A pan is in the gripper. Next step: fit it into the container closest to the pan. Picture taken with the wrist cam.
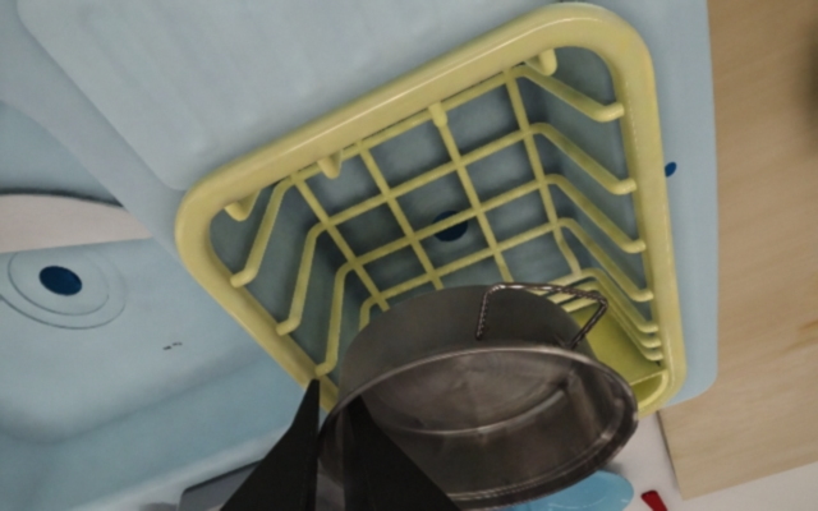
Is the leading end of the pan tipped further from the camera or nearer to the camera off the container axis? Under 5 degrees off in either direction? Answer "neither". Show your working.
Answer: If it were straight, the pan would be seen about 51° from end-on
It's seen about 54° from end-on
Its tail end leans 54 - 51 = 3° further from the camera, so its leading end points nearer to the camera
So: neither
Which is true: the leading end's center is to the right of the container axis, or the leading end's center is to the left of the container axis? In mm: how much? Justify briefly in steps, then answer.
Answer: Leading end at (462, 368), container at (480, 334)
Gap along the axis ≈ 5.3 mm
Pushed straight in, it lands at (459, 357)
Its miss has a component of 25.7 px to the left
Scale that way ≈ 2.7 px/mm
Offset = 25.7 / 2.7 = 9.5 mm
So: Left, 9.5 mm
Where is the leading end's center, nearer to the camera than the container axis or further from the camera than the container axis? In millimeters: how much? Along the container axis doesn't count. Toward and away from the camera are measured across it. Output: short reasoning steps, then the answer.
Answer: Leading end at (462, 368), container at (480, 334)
Gap along the axis ≈ 5.3 mm
Pushed straight in, it lands at (459, 357)
Its miss has a component of 17.4 px further from the camera
Scale that way ≈ 1.83 px/mm
Offset = 17.4 / 1.83 = 9.5 mm
So: Further, 9.5 mm
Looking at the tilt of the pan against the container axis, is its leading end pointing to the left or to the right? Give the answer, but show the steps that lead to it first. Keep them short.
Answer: Leading end at (462, 368)
30 mm back along its center line: (476, 446)
If it were straight, that would be at (479, 442)
The difference has a component of 4.2 px to the left
At about 3.16 px/mm, that's 4.2 / 3.16 = 1.3 mm
Its tail end leans asin(1.3 / 30) = 2° that way, so its leading end points to the right
So: Right
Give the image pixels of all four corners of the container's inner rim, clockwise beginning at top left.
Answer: (174, 227), (616, 16), (674, 402), (414, 486)
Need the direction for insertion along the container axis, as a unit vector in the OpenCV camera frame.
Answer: [-0.09, -0.58, 0.81]
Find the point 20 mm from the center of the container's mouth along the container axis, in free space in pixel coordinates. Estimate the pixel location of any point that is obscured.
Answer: (493, 378)
